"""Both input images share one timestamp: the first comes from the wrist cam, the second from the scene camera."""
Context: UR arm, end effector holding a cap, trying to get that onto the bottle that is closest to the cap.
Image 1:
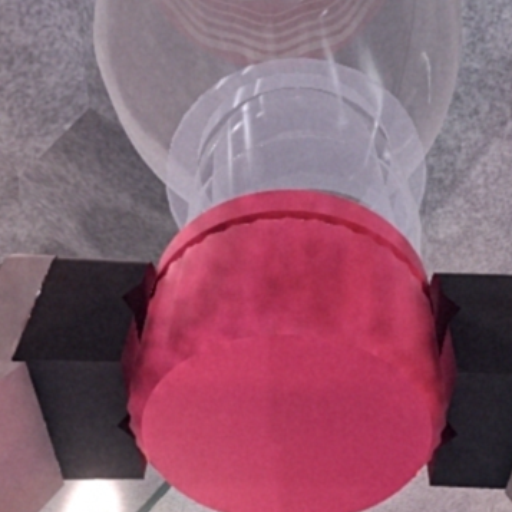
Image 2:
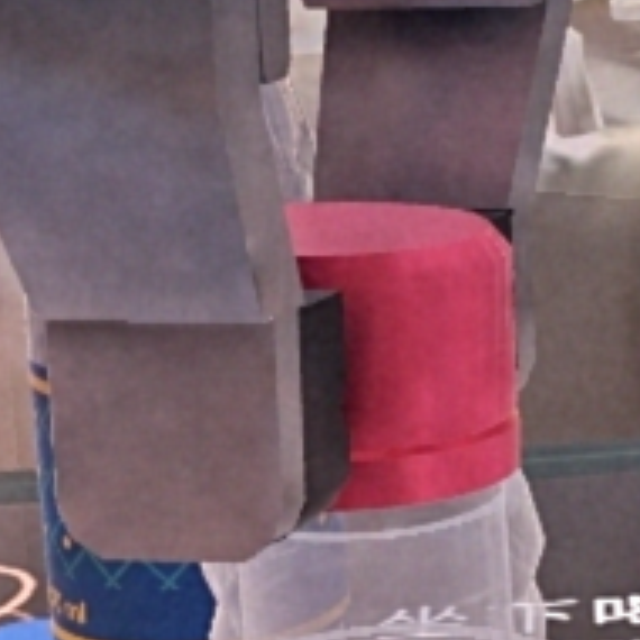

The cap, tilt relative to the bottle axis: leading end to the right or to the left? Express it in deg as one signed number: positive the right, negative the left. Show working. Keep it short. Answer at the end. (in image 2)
Leading end at (326, 465)
10 mm back along its center line: (323, 343)
If it were straight, that would be at (318, 345)
The difference has a component of 6.0 px to the right
At about 12.54 px/mm, that's 6.0 / 12.54 = 0.5 mm
Its back end leans asin(0.5 / 10) = 3° that way, so its leading end points to the left
Answer: -3
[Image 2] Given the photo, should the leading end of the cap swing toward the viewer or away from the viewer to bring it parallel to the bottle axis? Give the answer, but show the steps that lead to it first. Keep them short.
Leading end at (326, 465)
10 mm back along its center line: (323, 343)
If it were straight, that would be at (318, 345)
The difference has a component of 2.1 px away from the viewer
At about 3.18 px/mm, that's 2.1 / 3.18 = 0.7 mm
Its back end leans asin(0.7 / 10) = 4° that way, so its leading end points toward the viewer
Answer: Away
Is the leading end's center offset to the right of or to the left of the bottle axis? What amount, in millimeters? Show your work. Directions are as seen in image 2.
Leading end at (326, 465), bottle at (368, 490)
Gap along the axis ≈ 1.4 mm
Pushed straight on, it lands at (328, 482)
Its miss has a component of 40.0 px to the left
Scale that way ≈ 12.53 px/mm
Offset = 40.0 / 12.53 = 3.2 mm
Answer: 3.2 mm left
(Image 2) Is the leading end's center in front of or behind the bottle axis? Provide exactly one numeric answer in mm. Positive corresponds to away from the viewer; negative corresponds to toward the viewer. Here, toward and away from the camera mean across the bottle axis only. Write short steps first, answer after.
Image 2: leading end at (326, 465), bottle at (368, 490)
Image 1: leading end at (292, 309), bottle at (307, 272)
Let g be the gap along the axis, d the offset away from image 2's camera, and s the offset to the right in image 2
s ≈ -3.2 mm
In image 2 it looks 2.2 mm out along the axis: 0.96 g + 0.29 d = 2.2
In image 1 it looks -2.1 mm across the axis (right is positive): -0.96 d - 0.26 s = -2.1
Solving: g = 1.4 mm, d = 3.1 mm
Answer: +3.1
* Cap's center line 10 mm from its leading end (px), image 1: (290, 371)
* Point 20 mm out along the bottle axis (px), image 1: (322, 408)
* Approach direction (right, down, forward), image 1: [-0.10, -0.68, 0.72]
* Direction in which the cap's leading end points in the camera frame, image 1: [-0.02, -0.67, 0.74]
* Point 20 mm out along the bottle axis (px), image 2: (351, 246)
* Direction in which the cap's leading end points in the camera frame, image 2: [0.02, 0.99, 0.11]
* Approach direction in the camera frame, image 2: [0.06, 0.98, 0.18]
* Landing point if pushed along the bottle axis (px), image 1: (292, 301)
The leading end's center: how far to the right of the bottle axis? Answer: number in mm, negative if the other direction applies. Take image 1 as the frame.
-2.0
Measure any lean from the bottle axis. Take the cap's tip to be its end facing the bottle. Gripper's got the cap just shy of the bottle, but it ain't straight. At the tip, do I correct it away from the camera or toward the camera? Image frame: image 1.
Toward
